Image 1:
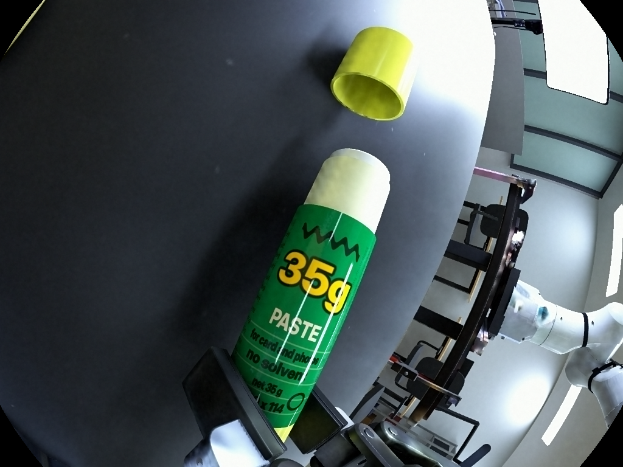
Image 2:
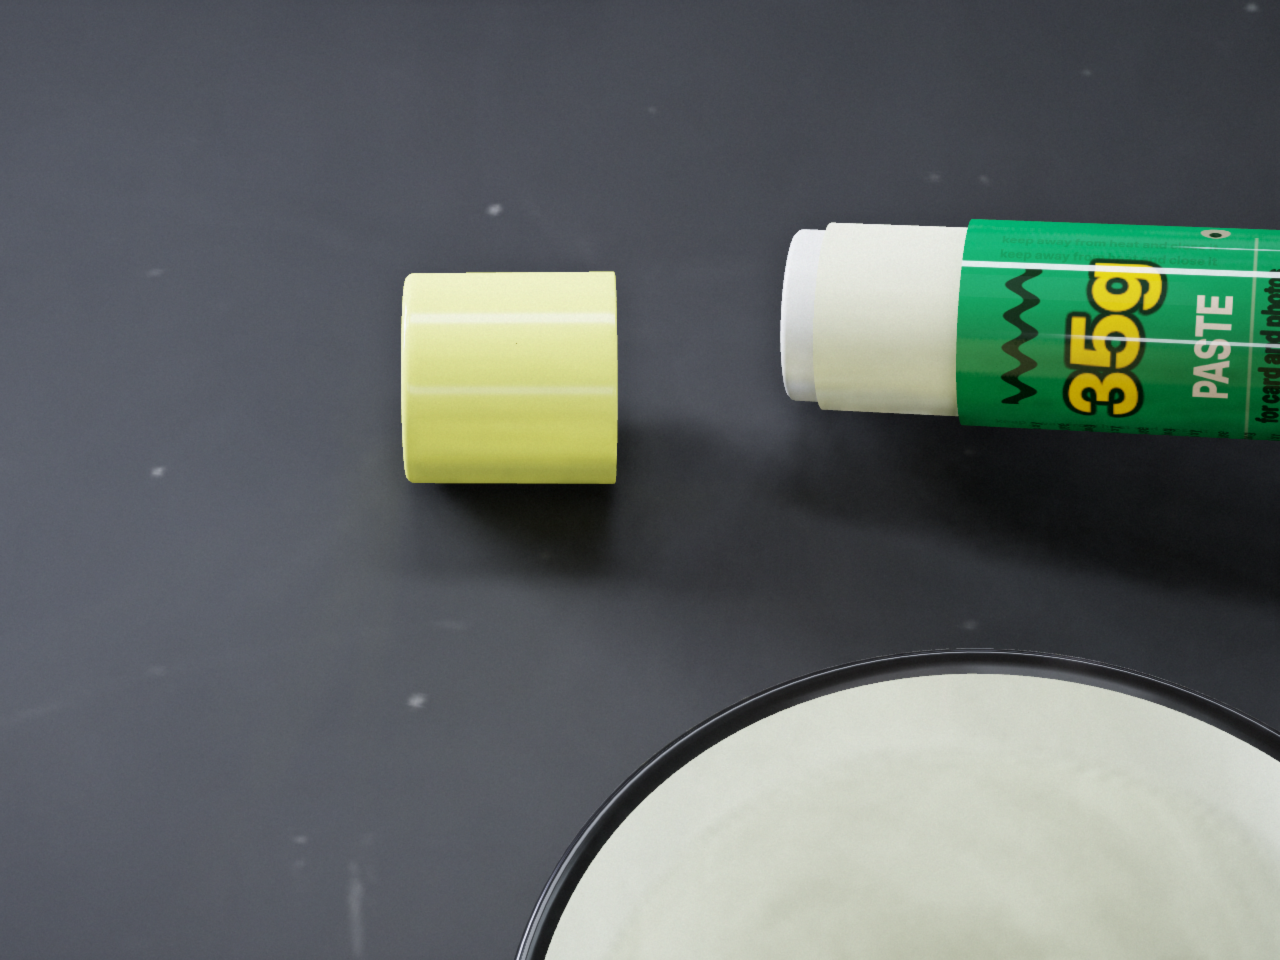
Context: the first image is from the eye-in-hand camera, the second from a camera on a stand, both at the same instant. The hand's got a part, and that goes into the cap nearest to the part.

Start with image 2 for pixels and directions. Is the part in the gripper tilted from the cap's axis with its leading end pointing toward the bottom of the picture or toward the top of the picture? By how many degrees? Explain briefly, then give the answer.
Leading end at (793, 314)
50 mm back along its center line: (1142, 329)
If it were straight, that would be at (1136, 314)
The difference has a component of 16.2 px toward the bottom of the picture
At about 6.98 px/mm, that's 16.2 / 6.98 = 2.3 mm
Its back end leans asin(2.3 / 50) = 3° that way, so its leading end points toward the top of the picture
Answer: up, 3°
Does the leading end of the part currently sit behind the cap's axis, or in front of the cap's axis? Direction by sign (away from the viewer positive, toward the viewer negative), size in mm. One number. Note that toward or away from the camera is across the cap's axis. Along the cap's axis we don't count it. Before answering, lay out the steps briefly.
Image 2: leading end at (793, 314), cap at (614, 377)
Image 1: leading end at (359, 168), cap at (366, 98)
Let g be the gap along the axis, d the offset away from image 2's camera, and s the offset downward in image 2
s ≈ -9.0 mm
In image 2 it looks 25.9 mm out along the axis: 1.0 g - 0.02 d = 25.9
In image 1 it looks 25.9 mm out along the axis: 0.84 g + 0.55 d - 0.06 s = 25.9
Solving: g = 26.0 mm, d = 6.4 mm
Answer: 6.4
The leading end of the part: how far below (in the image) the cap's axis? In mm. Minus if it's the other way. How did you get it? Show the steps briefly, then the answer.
Leading end at (793, 314), cap at (614, 377)
Gap along the axis ≈ 26.1 mm
Pushed straight in, it lands at (613, 315)
Its miss has a component of 62.6 px toward the top of the picture
Scale that way ≈ 6.97 px/mm
Offset = 62.6 / 6.97 = 9.0 mm
Answer: -9.0
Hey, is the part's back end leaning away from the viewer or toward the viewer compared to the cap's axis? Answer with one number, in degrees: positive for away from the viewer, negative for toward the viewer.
-14
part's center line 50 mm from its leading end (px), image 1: (307, 292)
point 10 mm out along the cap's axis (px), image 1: (358, 118)
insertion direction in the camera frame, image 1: [0.39, -0.92, -0.01]
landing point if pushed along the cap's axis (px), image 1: (380, 115)
